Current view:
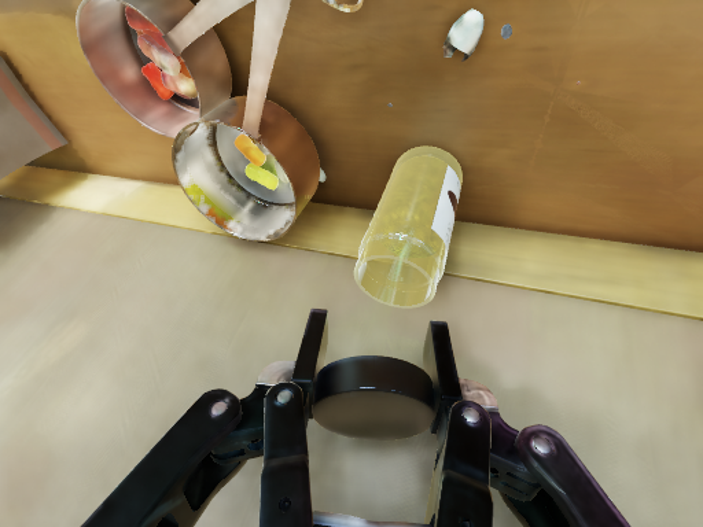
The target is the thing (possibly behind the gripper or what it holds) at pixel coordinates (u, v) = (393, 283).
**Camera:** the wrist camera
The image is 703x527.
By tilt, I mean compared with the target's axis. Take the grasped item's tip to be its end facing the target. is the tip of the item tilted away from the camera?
yes

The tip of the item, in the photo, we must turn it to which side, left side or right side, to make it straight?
right

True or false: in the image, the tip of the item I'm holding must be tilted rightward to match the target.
True

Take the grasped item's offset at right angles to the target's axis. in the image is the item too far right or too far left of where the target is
too far right
